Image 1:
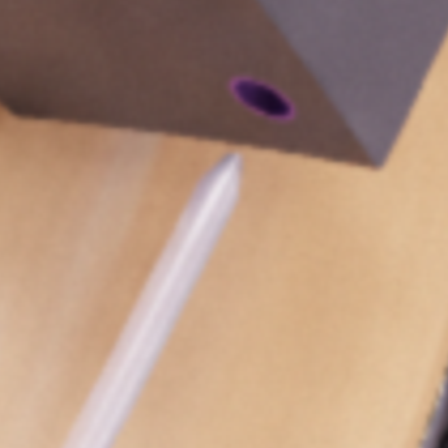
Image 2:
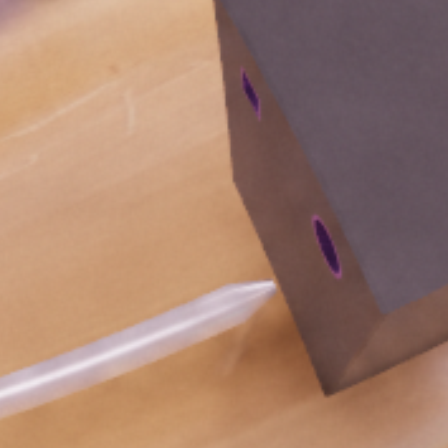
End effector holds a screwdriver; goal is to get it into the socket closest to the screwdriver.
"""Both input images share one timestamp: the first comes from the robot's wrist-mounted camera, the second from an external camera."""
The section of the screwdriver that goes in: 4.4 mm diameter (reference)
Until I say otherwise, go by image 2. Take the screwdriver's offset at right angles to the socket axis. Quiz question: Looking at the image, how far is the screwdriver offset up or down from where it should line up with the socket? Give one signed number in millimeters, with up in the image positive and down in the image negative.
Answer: -1.6 mm
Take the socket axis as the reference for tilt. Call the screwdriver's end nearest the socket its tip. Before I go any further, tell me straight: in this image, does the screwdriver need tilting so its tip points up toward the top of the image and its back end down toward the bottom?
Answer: No
